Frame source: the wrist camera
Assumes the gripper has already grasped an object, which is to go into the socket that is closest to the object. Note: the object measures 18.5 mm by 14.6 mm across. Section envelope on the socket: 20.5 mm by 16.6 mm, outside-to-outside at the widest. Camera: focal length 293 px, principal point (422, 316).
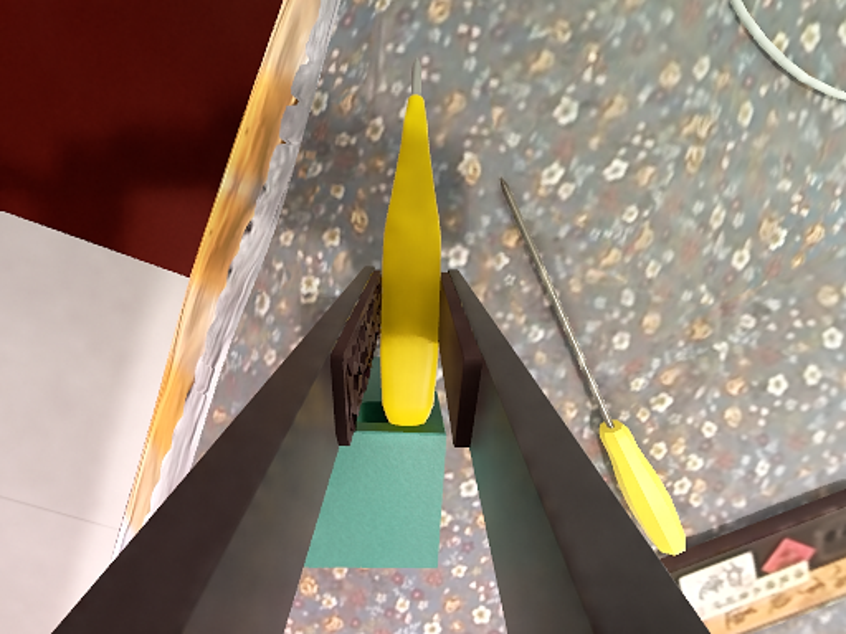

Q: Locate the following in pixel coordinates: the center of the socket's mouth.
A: (386, 411)
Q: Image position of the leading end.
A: (407, 418)
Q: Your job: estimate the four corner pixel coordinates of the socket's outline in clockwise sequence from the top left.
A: (362, 401), (413, 402), (414, 423), (354, 422)
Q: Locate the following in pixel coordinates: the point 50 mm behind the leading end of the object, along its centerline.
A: (411, 270)
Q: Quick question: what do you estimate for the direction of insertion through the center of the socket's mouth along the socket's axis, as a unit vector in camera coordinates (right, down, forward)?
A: [-0.05, 0.99, 0.14]
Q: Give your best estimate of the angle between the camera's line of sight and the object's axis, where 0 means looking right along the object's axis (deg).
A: 64°
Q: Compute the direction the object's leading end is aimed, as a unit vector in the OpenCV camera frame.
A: [-0.03, 0.99, 0.12]
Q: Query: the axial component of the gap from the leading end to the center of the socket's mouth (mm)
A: 2.2 mm
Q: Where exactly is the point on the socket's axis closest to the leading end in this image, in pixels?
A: (386, 406)
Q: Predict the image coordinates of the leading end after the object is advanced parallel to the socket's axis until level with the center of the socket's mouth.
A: (407, 424)
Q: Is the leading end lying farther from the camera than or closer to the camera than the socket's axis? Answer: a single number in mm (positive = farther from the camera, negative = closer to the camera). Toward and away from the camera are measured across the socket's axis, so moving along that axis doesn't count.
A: -9.0
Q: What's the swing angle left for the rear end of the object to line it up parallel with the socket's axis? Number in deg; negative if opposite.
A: -1
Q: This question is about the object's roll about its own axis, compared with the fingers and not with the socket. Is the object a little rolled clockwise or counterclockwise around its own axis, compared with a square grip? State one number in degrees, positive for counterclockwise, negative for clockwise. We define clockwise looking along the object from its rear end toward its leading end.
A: 2
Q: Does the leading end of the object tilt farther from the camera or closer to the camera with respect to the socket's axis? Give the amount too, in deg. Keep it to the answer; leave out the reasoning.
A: Closer, 2°
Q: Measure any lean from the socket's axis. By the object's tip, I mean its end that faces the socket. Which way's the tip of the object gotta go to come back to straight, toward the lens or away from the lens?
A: Away
